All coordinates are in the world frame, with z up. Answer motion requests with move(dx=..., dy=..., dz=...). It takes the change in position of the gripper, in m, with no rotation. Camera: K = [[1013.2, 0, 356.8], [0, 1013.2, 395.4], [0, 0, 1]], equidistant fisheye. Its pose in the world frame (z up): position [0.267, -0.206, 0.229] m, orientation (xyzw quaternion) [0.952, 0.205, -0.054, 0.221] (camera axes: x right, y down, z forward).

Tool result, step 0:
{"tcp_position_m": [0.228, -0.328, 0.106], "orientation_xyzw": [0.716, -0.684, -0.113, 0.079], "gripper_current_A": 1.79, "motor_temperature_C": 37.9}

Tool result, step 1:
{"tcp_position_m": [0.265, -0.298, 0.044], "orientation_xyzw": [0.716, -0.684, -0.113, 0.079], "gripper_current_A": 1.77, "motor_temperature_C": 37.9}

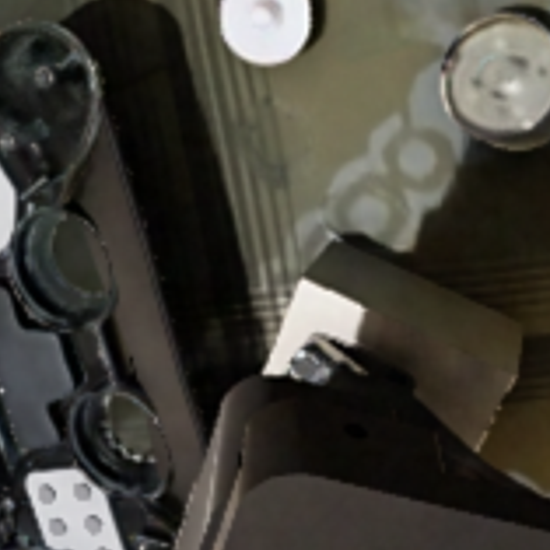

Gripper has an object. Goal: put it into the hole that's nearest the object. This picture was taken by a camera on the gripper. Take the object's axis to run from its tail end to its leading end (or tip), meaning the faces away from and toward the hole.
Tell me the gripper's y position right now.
-0.298

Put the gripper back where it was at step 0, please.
move(dx=-0.037, dy=-0.030, dz=0.062)
